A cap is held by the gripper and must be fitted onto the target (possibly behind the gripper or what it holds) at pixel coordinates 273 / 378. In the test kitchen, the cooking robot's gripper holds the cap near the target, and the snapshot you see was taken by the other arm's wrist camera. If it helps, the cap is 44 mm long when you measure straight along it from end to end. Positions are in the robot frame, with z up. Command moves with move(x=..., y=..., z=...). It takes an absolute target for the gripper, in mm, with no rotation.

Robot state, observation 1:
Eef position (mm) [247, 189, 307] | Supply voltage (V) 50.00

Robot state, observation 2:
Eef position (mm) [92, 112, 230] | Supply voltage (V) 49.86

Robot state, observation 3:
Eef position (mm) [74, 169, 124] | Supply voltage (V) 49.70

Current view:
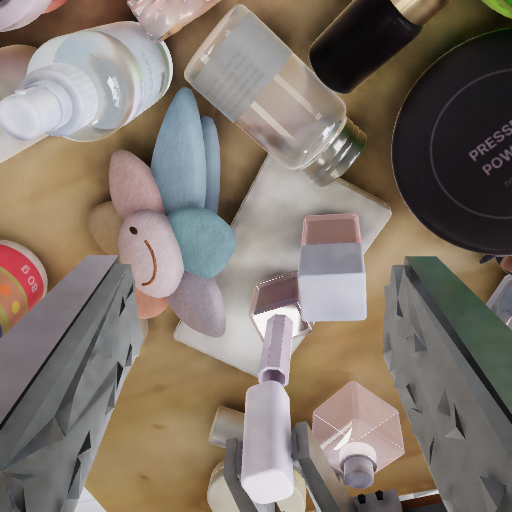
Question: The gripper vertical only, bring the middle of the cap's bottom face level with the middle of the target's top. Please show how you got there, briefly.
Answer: Now at [74, 169, 124]
Move by [0, 0, -15]
x: 74 + 0 = 74
y: 169 + 0 = 169
z: 124 - 15 = 109
Answer: move(x=74, y=169, z=109)
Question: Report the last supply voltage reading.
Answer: 49.70 V
